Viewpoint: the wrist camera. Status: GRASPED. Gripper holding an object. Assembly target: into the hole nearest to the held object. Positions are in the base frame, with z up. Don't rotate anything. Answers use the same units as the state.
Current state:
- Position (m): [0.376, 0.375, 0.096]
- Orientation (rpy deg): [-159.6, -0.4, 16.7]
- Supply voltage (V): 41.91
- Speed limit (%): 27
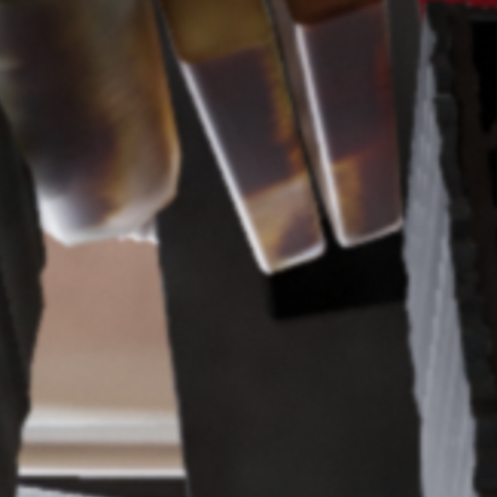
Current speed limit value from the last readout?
27%
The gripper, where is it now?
[0.376, 0.375, 0.096]
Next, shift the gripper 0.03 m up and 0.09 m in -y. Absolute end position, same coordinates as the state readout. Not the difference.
[0.376, 0.285, 0.126]
